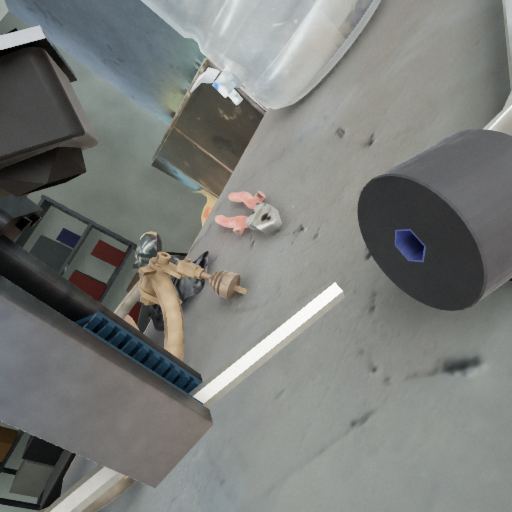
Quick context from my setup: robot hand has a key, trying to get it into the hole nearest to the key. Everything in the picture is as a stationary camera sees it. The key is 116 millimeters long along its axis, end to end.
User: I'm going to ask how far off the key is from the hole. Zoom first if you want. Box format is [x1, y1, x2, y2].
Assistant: [240, 150, 490, 400]
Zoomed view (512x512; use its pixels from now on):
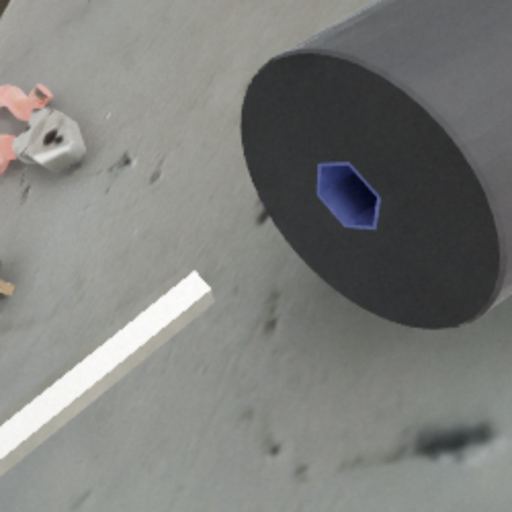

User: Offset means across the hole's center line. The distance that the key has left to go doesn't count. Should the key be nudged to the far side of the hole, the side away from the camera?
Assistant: No

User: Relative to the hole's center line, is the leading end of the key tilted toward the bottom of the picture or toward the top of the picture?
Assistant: up

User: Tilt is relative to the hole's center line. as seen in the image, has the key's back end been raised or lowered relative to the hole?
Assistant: it's been lowered.

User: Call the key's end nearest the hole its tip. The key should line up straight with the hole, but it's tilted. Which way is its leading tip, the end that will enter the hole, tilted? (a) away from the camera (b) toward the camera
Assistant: b
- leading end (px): (199, 284)
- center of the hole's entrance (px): (346, 195)
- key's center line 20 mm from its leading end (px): (102, 364)
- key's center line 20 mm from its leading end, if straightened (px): (95, 350)
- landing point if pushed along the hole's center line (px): (327, 202)
